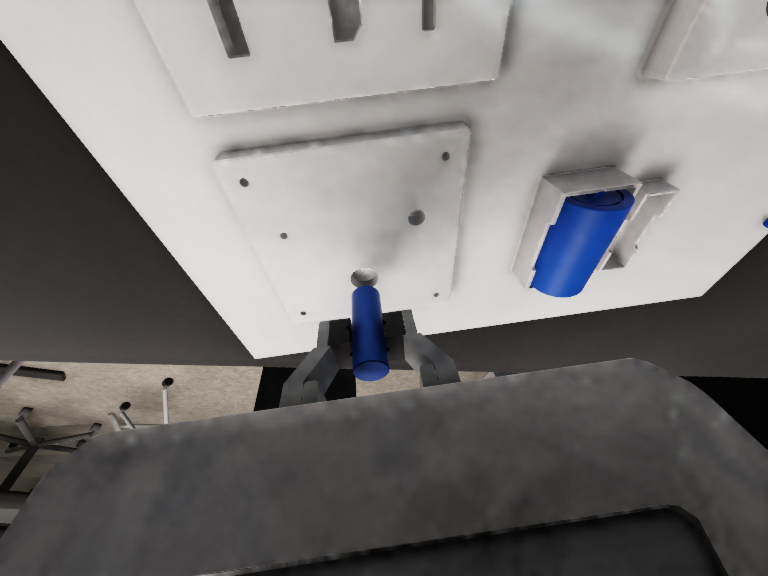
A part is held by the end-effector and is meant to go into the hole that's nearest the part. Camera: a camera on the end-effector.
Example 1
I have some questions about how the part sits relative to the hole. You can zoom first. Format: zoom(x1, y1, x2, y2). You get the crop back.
zoom(260, 230, 440, 410)
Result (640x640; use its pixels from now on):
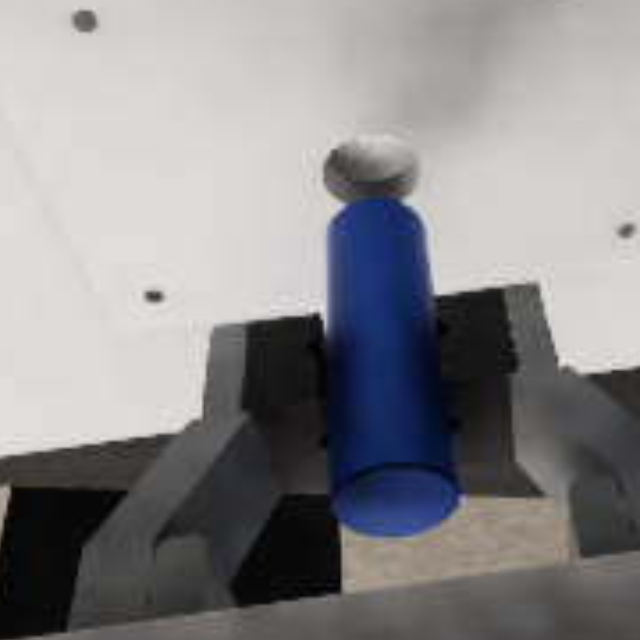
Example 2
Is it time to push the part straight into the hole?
Not yet. Swing the part's back end 4 deg away from the camera, pivoting on its leading end. Shift the part 2.2 mm away from the camera. Then guide it straight in.
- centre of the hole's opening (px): (373, 173)
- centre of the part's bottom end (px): (375, 234)
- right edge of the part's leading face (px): (425, 230)
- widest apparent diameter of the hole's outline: 99 px
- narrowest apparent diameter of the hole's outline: 73 px
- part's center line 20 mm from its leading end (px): (382, 327)
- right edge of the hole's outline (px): (422, 169)
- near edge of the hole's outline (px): (369, 135)
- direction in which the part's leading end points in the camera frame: [-0.10, -0.65, 0.75]
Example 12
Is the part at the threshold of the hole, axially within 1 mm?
no
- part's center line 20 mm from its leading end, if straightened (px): (384, 333)
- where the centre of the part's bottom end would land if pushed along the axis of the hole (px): (369, 164)
